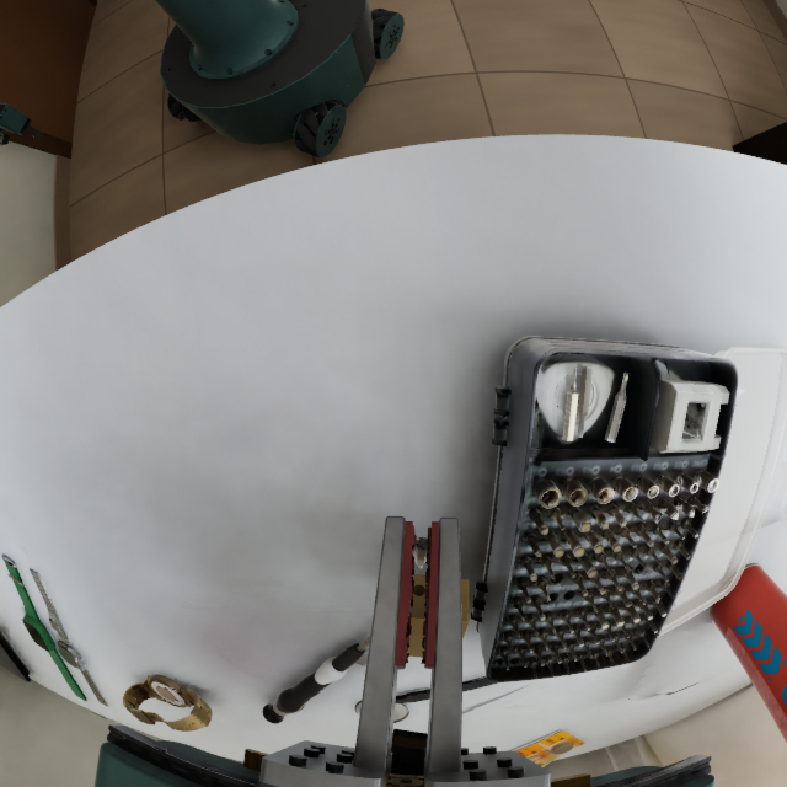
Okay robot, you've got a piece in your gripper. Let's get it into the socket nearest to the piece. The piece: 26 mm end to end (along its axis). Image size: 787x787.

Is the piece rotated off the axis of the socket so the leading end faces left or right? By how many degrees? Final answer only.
0°

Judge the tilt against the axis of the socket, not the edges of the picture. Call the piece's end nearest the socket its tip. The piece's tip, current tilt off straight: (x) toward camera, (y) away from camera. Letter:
y

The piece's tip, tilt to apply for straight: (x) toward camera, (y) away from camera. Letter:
x

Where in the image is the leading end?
(419, 567)

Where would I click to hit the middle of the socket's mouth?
(418, 590)

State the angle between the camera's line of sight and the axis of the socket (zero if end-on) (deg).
33

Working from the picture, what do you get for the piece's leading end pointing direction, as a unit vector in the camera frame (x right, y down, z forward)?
[0.03, 0.67, 0.74]

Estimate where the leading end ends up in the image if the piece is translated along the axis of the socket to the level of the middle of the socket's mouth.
(417, 589)

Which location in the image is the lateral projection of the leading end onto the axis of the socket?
(421, 568)
